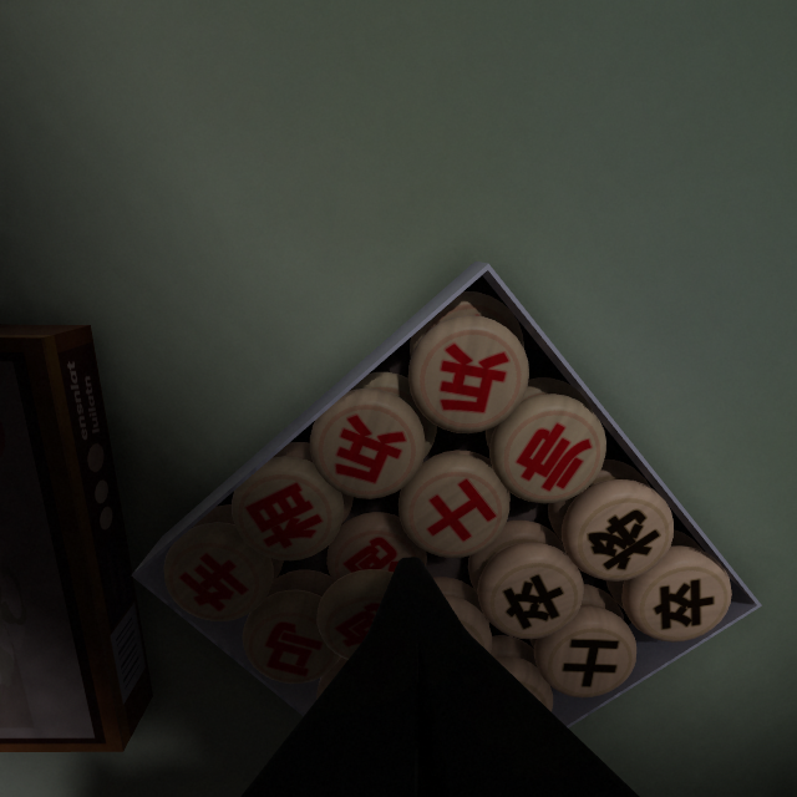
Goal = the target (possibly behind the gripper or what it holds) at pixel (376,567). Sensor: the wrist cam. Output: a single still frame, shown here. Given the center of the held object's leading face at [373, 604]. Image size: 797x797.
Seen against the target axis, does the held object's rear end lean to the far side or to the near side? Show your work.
Leading end at [373, 604]
10 mm back along its center line: [372, 638]
If it were straight, that would be at [372, 634]
The difference has a component of 5.1 px to the far side
At about 3.58 px/mm, that's 5.1 / 3.58 = 1.4 mm
Its rear end leans asin(1.4 / 10) = 8° that way, so its leading end points to the near side
So: far side

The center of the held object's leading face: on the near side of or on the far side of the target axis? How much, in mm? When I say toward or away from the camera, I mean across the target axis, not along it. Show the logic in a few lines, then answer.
Leading end at [373, 604], target at [376, 567]
Gap along the axis ≈ 8.8 mm
Pushed straight on, it lands at [374, 581]
Its miss has a component of 13.6 px to the far side
Scale that way ≈ 3.25 px/mm
Offset = 13.6 / 3.25 = 4.2 mm
So: far side, 4.2 mm
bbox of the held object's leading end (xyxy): [322, 565, 424, 639]
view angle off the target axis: 36°
